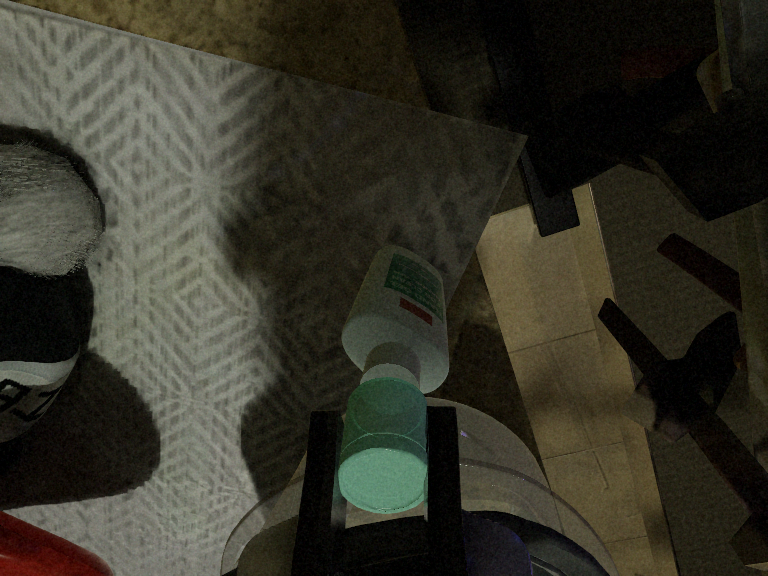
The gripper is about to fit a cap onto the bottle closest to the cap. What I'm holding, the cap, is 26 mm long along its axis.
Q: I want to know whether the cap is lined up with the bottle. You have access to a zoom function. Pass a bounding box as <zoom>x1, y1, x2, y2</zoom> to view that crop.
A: <zoom>280, 300, 500, 520</zoom>
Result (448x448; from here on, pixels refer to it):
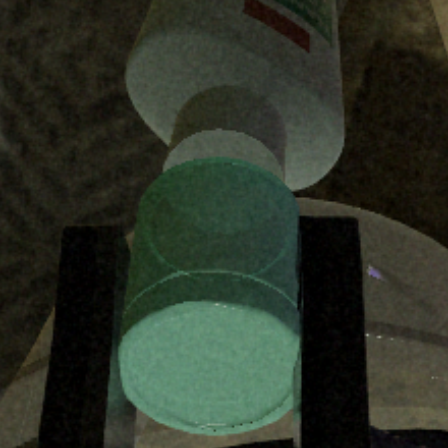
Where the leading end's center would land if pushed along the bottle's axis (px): (222, 193)
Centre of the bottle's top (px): (222, 182)
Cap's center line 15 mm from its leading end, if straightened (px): (208, 292)
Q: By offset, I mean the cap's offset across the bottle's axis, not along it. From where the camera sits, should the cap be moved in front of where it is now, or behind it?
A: in front
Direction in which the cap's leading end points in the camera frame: [0.03, -0.46, 0.89]
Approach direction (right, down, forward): [0.10, -0.36, 0.93]
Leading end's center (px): (218, 219)
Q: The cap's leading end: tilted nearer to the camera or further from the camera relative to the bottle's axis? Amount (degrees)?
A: Nearer, 6°
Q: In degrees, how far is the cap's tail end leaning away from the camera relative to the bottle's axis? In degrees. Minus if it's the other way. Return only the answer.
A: +6
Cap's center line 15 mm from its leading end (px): (215, 303)
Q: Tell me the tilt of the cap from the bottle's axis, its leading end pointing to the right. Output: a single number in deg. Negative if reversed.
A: -4
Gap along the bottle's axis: 6.4 mm
